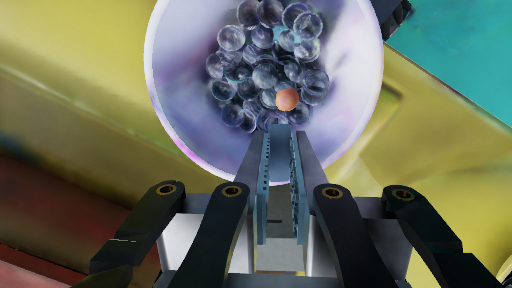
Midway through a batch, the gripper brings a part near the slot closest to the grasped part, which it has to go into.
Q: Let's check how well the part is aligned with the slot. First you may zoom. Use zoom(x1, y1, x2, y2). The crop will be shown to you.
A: zoom(180, 88, 380, 288)
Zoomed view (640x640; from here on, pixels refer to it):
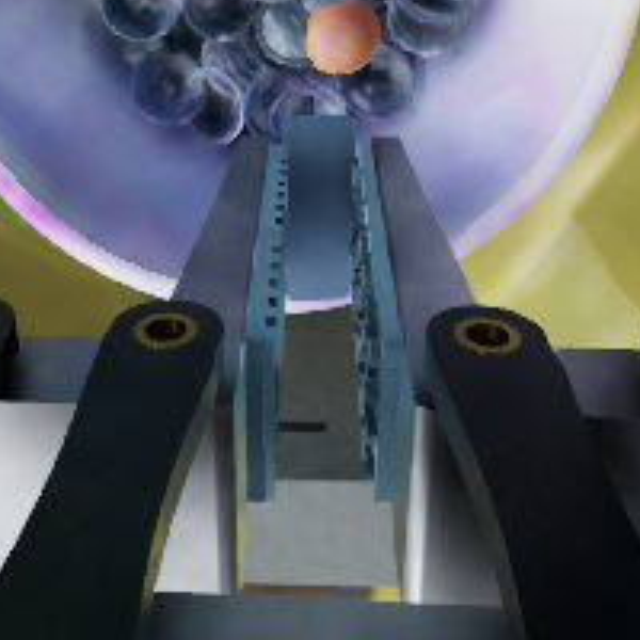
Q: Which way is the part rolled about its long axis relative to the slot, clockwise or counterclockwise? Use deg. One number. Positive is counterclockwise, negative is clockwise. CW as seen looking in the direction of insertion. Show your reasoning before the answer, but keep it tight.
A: Across its leading end, its midline runs from x=283, y=300 to x=350, y=297
Matched to the slot, that would run from x=283, y=299 to x=350, y=299
So it's rolled about 6° counterclockwise
=> 6
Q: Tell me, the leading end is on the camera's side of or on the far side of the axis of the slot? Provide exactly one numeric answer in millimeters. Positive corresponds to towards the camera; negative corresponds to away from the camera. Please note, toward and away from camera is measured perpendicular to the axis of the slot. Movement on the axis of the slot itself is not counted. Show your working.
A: Leading end at x=317, y=299, slot at x=294, y=426
Gap along the axis ≈ 34.5 mm
Pushed straight in, it lands at x=310, y=451
Its miss has a component of 24.1 px towards the camera
Scale that way ≈ 3.44 px/mm
Offset = 24.1 / 3.44 = 7.0 mm
=> 7.0
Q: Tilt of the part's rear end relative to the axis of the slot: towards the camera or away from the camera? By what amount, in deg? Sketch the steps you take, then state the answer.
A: Leading end at x=317, y=299
30 mm back along its center line: x=320, y=142
If it were straight, that would be at x=323, y=142
The difference has a component of 0.1 px towards the camera
At about 2.35 px/mm, that's 0.1 / 2.35 = 0.0 mm
Its rear end leans asin(0.0 / 30) = 0° that way
=> 0°
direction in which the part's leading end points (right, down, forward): [0.02, 0.91, 0.42]
